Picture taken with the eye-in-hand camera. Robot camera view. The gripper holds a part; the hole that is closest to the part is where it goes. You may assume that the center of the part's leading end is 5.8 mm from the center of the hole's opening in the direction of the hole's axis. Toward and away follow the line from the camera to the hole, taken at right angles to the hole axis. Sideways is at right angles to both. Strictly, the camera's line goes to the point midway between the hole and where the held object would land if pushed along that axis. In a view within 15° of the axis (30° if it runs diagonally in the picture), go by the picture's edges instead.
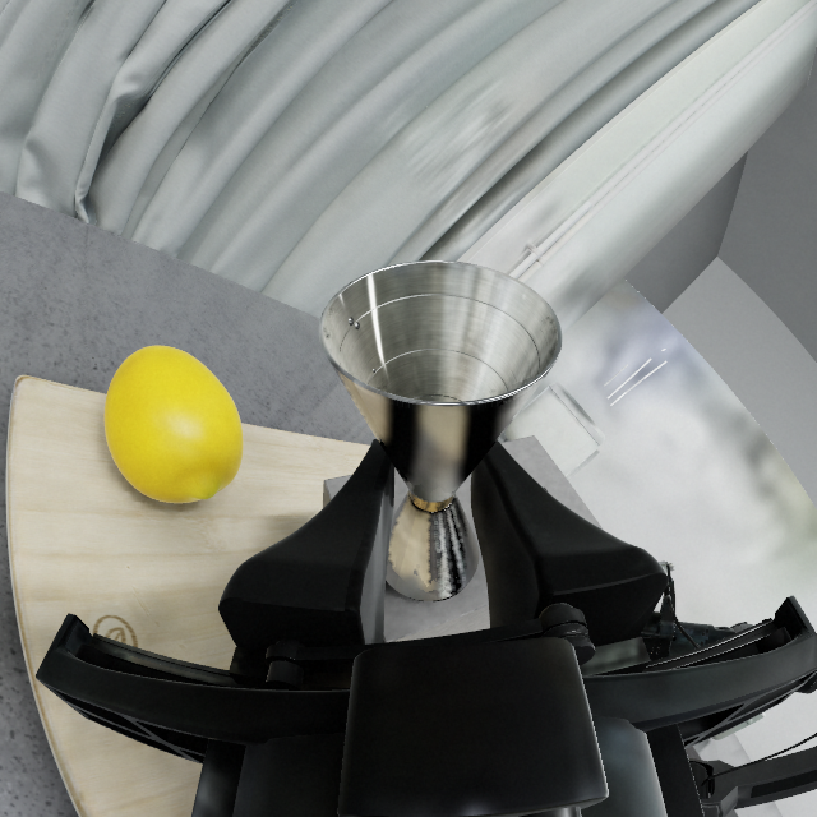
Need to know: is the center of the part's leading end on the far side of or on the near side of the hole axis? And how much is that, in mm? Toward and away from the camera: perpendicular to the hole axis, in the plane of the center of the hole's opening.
1.9 mm to the near side
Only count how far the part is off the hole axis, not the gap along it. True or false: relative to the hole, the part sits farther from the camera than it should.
False
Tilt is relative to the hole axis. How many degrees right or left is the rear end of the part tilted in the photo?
8° left.
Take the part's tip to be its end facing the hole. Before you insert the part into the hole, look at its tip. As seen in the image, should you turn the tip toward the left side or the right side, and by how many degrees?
The left side, 8 degrees
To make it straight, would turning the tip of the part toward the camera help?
Yes
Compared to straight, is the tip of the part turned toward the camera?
No
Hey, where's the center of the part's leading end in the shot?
[428, 552]
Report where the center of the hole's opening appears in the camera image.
[426, 555]
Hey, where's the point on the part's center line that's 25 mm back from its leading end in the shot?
[430, 526]
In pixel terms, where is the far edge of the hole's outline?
[443, 518]
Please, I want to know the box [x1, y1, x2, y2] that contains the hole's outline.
[376, 513, 474, 601]
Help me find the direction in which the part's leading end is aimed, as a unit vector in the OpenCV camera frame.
[0.02, 0.67, 0.74]
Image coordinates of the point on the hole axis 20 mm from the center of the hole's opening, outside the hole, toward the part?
[437, 531]
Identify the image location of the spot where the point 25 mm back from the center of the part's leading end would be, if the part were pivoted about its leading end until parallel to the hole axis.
[443, 520]
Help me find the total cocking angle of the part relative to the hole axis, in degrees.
13
